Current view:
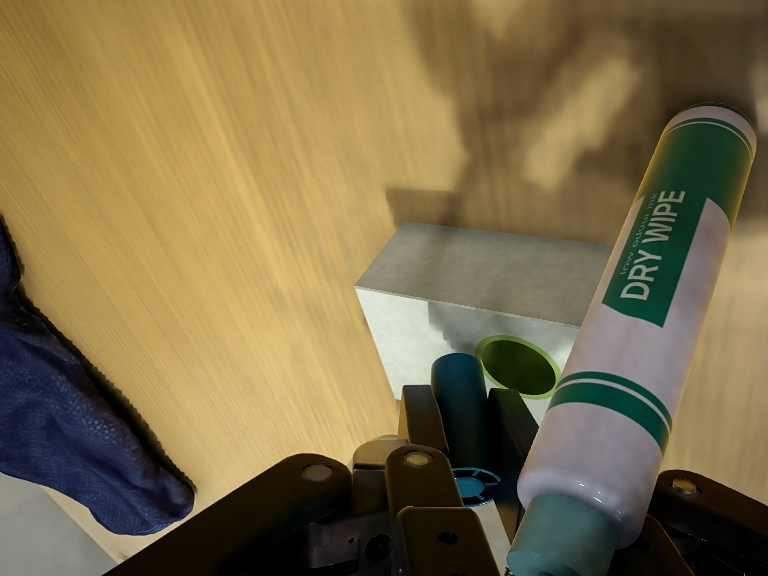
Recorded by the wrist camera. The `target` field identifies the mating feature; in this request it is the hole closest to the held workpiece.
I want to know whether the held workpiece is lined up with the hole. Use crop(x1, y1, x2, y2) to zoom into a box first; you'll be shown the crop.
crop(370, 226, 720, 576)
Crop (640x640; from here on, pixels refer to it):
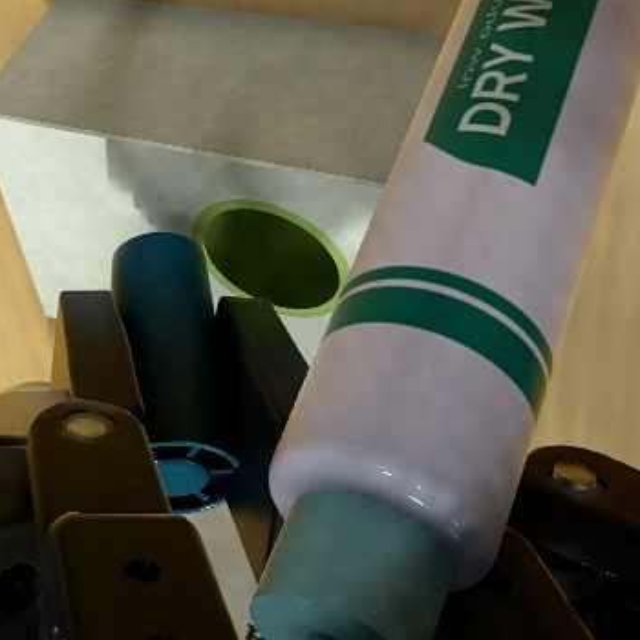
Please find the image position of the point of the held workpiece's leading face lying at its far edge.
(147, 289)
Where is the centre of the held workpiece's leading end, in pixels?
(158, 260)
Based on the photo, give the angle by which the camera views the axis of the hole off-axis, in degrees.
54
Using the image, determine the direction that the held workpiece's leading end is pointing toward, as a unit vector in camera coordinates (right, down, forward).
[0.03, -0.70, 0.72]
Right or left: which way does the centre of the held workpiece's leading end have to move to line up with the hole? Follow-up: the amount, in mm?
14.1 mm right
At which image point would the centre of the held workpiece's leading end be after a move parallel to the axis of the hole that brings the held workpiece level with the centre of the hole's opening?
(179, 224)
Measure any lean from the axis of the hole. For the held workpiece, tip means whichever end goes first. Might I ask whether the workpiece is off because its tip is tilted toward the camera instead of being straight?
No
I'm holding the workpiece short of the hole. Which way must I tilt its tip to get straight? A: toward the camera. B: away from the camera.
A
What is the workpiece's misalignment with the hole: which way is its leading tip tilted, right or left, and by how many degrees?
Left, 26 degrees
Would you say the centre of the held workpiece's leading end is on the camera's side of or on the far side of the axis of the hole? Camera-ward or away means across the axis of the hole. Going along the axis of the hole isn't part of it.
Far side
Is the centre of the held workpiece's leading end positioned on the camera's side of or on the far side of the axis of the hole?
Far side
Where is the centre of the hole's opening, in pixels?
(269, 260)
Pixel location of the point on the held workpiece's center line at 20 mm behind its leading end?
(165, 376)
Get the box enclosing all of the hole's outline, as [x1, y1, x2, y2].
[203, 208, 339, 308]
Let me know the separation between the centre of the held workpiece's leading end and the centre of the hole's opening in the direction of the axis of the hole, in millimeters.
7.5
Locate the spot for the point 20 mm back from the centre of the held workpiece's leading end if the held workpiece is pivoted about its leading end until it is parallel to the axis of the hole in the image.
(98, 365)
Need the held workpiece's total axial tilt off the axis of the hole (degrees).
27
